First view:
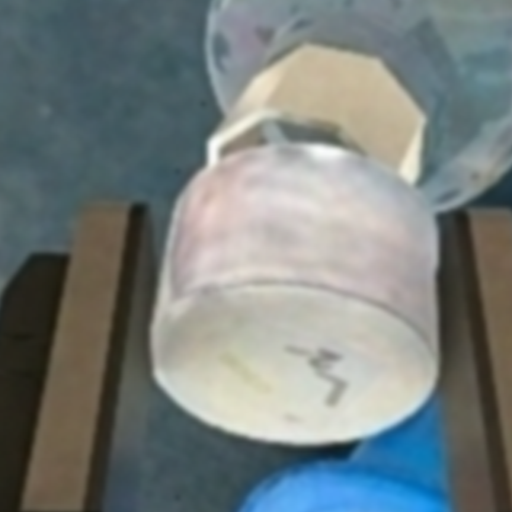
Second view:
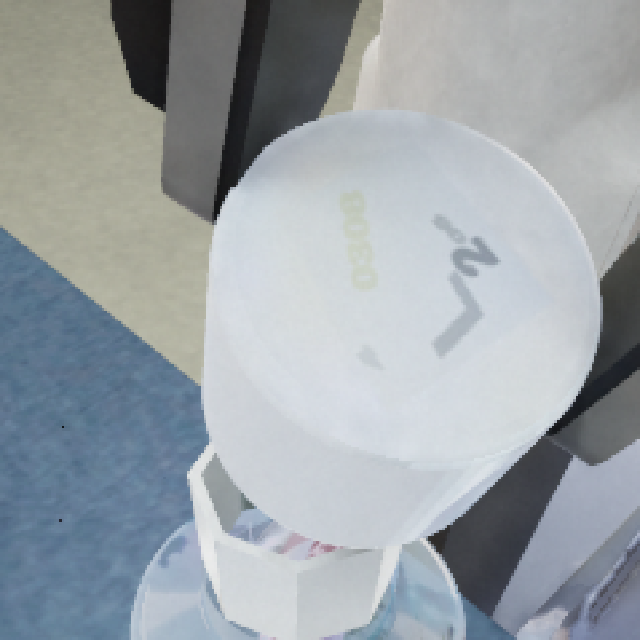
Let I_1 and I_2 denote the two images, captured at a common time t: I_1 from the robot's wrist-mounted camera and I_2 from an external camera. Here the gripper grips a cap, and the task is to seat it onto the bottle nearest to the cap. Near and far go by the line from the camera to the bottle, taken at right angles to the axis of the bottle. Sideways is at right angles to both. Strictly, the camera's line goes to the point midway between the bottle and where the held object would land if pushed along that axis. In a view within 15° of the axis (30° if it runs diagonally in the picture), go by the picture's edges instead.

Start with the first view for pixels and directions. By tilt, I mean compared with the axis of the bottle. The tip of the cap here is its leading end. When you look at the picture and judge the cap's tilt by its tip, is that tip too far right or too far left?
The tip is too far left.
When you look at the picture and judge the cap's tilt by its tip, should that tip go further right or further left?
The tip should go further right.
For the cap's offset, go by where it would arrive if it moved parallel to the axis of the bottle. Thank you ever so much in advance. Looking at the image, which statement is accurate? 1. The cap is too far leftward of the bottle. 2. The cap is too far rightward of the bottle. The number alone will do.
2
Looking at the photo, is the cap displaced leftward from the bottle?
No
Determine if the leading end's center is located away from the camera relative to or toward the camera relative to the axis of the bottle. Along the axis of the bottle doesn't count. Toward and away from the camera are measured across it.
Toward
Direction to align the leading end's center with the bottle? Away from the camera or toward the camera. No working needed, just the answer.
Away
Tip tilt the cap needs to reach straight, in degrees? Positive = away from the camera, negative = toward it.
+6°
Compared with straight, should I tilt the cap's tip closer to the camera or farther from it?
Farther from the camera.
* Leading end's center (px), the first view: (306, 228)
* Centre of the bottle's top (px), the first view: (295, 195)
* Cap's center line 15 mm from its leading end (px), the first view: (296, 327)
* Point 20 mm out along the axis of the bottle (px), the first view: (241, 287)
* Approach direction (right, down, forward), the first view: [0.29, -0.54, 0.79]
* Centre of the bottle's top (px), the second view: (300, 476)
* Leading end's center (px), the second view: (353, 409)
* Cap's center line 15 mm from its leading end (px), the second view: (393, 320)
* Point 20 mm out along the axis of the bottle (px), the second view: (306, 332)
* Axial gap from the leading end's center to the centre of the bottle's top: 9.8 mm
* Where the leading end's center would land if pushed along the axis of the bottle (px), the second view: (345, 472)
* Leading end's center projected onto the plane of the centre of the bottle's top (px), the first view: (330, 185)
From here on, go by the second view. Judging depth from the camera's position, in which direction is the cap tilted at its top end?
Toward the camera's position
